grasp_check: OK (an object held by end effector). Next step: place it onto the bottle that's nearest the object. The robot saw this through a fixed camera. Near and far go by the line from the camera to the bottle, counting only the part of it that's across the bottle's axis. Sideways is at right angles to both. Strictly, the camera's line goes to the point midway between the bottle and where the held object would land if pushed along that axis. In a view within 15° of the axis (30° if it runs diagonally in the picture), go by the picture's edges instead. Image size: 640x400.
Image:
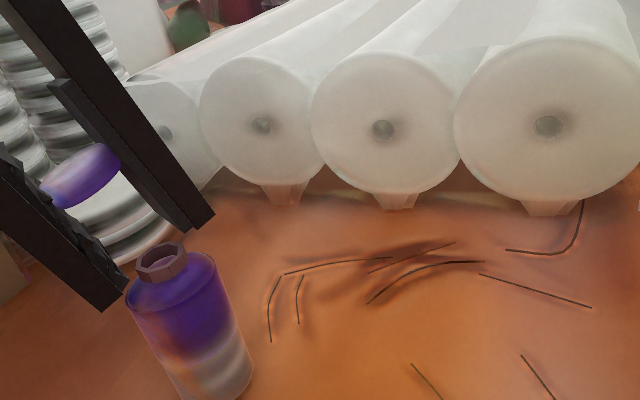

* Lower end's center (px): (91, 186)
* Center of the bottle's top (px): (159, 256)
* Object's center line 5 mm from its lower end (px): (76, 170)
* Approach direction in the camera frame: [0.20, 0.84, 0.50]
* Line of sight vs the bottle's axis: 60 deg
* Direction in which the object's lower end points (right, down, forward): [0.43, 0.73, 0.53]
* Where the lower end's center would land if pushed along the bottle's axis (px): (130, 261)

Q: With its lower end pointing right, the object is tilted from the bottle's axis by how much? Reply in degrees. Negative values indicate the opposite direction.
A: 14
